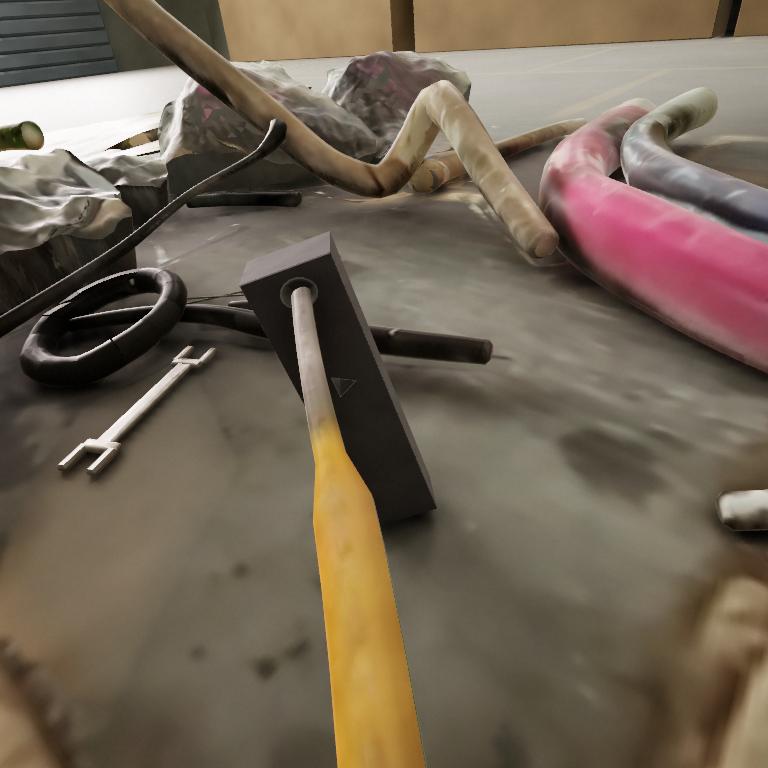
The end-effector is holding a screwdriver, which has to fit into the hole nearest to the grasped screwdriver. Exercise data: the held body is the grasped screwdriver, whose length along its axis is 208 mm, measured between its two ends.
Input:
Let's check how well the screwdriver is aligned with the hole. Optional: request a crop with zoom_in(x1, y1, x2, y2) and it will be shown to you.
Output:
zoom_in(260, 250, 360, 350)
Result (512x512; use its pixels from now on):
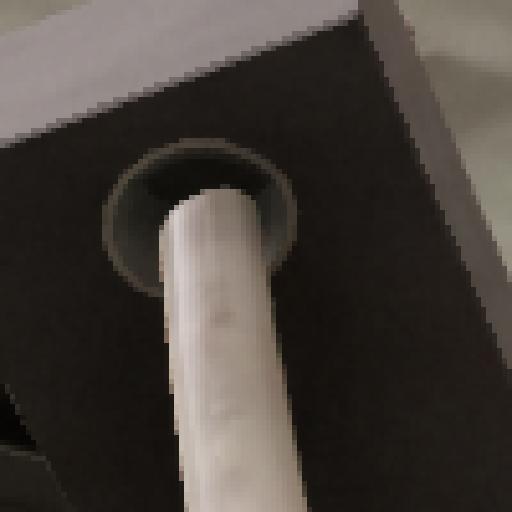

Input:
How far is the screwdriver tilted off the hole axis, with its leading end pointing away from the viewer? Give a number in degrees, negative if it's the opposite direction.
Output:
-8

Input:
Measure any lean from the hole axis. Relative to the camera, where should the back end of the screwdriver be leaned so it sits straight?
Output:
Toward the camera

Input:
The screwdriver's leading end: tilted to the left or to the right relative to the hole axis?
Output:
left

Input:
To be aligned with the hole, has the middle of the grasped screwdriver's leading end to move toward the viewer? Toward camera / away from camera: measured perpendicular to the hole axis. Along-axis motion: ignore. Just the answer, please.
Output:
no

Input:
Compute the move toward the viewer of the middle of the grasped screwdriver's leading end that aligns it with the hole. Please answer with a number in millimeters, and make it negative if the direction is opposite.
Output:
-2
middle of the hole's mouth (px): [200, 224]
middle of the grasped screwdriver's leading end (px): [208, 219]
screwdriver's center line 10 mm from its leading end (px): [227, 339]
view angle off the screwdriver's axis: 33°
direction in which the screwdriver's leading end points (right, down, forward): [-0.20, -0.67, 0.72]
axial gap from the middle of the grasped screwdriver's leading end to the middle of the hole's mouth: 4 mm
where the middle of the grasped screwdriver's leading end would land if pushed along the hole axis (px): [211, 187]
